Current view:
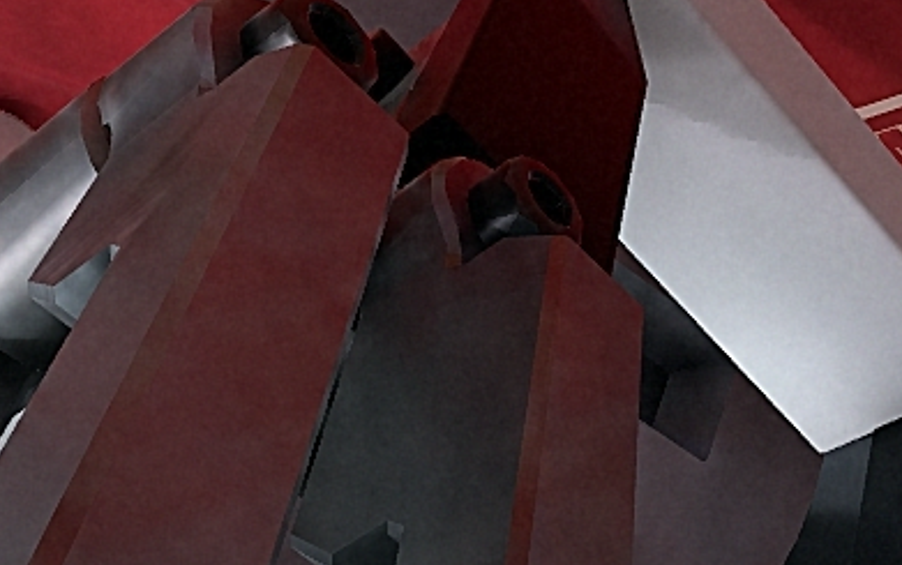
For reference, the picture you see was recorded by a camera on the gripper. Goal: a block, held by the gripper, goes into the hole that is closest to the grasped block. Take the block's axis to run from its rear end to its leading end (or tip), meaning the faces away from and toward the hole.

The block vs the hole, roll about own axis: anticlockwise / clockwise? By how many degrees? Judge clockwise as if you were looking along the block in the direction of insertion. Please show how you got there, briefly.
Across its leading end, its midline runs from (499, 62) to (829, 418)
Matched to the hole, that would run from (484, 92) to (834, 384)
So it's rolled about 11° clockwise
Answer: clockwise, 11 degrees

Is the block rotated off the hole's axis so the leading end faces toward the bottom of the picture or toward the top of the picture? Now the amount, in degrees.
down, 6 degrees

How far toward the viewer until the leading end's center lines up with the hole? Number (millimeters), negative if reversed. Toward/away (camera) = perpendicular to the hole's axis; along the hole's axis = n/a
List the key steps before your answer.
Leading end at (673, 249), hole at (551, 284)
Gap along the axis ≈ 25.0 mm
Pushed straight in, it lands at (526, 306)
Its miss has a component of 30.6 px toward the viewer
Scale that way ≈ 7.55 px/mm
Offset = 30.6 / 7.55 = 4.1 mm
Answer: -4.1

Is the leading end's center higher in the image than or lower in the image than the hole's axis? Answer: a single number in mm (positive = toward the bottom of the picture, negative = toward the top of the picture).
1.3

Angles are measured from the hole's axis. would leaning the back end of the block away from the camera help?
no

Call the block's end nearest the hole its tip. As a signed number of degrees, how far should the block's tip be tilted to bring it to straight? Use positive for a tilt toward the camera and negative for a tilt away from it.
-13°

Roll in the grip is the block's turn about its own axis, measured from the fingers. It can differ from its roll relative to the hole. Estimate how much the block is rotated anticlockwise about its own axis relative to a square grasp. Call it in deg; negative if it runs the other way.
0

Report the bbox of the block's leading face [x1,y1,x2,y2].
[477, 32, 838, 458]

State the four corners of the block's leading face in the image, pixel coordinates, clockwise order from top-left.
(520, 32), (838, 381), (820, 458), (477, 93)

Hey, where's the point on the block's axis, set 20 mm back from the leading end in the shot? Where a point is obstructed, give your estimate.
(834, 162)

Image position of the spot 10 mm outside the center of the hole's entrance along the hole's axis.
(606, 262)

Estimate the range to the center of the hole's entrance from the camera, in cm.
16.9 cm

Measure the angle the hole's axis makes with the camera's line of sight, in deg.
37 degrees

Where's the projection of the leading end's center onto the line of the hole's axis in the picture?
(697, 226)

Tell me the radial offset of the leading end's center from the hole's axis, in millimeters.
4.2 mm
